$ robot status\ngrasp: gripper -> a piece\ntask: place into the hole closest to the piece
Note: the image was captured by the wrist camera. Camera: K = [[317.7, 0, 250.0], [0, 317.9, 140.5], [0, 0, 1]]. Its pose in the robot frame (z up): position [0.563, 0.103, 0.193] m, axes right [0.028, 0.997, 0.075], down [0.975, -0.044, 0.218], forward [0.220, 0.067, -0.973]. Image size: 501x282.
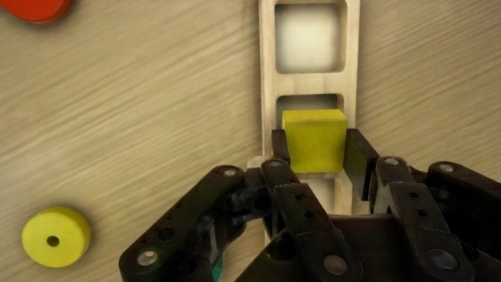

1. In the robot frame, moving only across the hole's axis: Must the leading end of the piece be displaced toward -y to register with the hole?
no
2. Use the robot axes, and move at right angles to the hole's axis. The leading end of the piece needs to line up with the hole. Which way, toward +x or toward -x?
-x
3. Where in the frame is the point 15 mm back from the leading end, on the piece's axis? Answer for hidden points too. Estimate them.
(314, 146)
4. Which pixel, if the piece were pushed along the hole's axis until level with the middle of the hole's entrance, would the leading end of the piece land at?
(307, 133)
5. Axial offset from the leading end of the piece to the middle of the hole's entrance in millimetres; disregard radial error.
4.0 mm
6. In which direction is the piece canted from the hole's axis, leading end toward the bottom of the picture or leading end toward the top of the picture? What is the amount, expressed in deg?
up, 11°
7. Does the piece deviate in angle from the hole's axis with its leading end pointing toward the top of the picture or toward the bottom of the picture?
up
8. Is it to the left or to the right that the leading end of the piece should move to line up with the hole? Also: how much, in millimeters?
right, 1.2 mm
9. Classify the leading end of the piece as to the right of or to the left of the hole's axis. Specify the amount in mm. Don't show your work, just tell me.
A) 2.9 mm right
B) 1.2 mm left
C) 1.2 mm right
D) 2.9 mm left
B
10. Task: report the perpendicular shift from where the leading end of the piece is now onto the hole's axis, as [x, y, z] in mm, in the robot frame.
[-3.2, 1.3, 0.0]
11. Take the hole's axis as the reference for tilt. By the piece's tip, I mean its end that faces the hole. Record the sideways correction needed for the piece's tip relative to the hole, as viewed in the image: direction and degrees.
Left, 4°
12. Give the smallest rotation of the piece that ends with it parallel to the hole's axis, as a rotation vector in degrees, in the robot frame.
[-4, -11, 0]
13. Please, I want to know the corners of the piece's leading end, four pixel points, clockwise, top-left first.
(282, 110), (339, 108), (335, 158), (281, 159)
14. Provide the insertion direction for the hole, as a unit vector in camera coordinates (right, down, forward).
[-0.08, -0.22, 0.97]
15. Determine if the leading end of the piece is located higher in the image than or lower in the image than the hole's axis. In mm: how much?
lower, 3.2 mm
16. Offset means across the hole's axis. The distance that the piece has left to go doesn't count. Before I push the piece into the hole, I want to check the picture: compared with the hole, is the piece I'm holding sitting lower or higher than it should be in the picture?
lower
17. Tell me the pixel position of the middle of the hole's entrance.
(310, 128)
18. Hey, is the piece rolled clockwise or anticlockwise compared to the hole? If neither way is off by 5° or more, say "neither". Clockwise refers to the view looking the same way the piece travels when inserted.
neither
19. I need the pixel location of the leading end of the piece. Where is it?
(309, 135)
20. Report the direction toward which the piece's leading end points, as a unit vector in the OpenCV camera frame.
[0.00, -0.40, 0.91]
